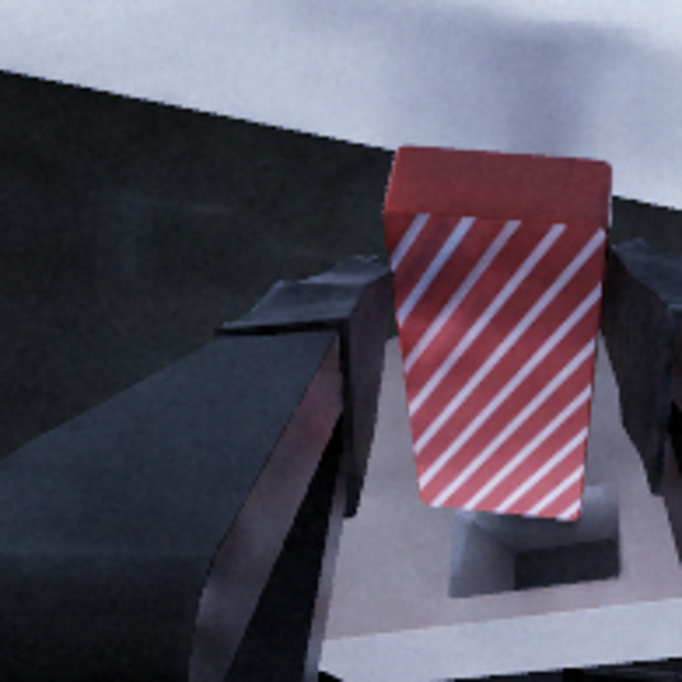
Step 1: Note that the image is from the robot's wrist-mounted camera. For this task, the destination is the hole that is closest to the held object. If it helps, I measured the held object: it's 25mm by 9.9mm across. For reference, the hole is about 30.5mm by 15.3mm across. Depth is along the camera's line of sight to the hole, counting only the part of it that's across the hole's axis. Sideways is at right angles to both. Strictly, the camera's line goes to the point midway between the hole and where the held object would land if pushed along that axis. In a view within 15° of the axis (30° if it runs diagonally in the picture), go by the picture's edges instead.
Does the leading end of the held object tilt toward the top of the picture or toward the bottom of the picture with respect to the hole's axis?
down
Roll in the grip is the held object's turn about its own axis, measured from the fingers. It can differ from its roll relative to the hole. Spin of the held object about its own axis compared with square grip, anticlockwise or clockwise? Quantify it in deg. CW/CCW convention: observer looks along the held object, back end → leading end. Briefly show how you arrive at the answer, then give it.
Across its leading end, its midline runs from (424, 476) to (581, 492)
Square in the fingers, that would run from (423, 485) to (581, 483)
So it's rolled about 7° clockwise
Answer: 7 deg clockwise
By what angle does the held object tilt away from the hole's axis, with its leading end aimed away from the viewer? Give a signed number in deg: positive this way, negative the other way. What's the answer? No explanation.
20
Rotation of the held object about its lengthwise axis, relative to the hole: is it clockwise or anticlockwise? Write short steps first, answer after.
Across its leading end, its midline runs from (424, 476) to (581, 492)
Matched to the hole, that would run from (424, 480) to (581, 488)
So it's rolled about 3° clockwise
Answer: clockwise
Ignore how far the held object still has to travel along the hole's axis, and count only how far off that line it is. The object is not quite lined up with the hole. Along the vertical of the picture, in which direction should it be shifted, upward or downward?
Downward
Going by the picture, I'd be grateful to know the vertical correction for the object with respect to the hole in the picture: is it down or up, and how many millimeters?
Down, 4.2 mm
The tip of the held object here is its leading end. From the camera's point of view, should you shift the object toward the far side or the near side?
The near side
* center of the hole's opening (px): (533, 541)
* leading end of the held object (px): (502, 484)
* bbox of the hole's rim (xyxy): [448, 481, 621, 600]
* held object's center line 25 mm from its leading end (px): (501, 407)
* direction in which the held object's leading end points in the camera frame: [0.02, 0.64, 0.77]
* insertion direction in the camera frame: [0.48, 0.54, 0.69]
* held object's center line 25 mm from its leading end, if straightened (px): (421, 421)
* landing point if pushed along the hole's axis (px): (532, 507)
